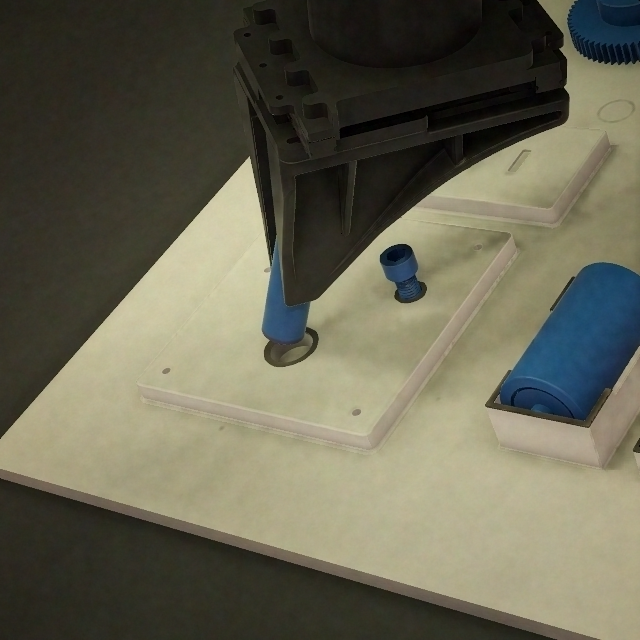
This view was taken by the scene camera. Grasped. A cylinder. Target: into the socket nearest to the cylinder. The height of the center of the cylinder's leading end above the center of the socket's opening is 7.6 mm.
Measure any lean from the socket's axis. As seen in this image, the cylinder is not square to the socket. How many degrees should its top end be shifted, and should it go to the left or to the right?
26.4 degrees, to the left
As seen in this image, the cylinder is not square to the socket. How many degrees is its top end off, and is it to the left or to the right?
26.4 degrees, to the right
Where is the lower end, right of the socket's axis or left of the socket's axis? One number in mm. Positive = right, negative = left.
-0.5
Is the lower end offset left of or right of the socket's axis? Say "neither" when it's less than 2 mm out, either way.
neither
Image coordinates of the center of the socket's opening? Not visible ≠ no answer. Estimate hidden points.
[291, 346]
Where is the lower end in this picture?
[283, 332]
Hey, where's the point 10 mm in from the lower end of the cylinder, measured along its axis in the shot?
[286, 310]
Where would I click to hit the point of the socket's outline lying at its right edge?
[312, 337]
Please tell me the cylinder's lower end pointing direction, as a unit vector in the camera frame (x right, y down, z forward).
[-0.15, 0.78, 0.61]
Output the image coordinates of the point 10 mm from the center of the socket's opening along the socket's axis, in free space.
[282, 327]
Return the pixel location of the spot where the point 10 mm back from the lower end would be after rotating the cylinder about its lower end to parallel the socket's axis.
[274, 312]
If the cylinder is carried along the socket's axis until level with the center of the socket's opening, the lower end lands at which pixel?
[289, 346]
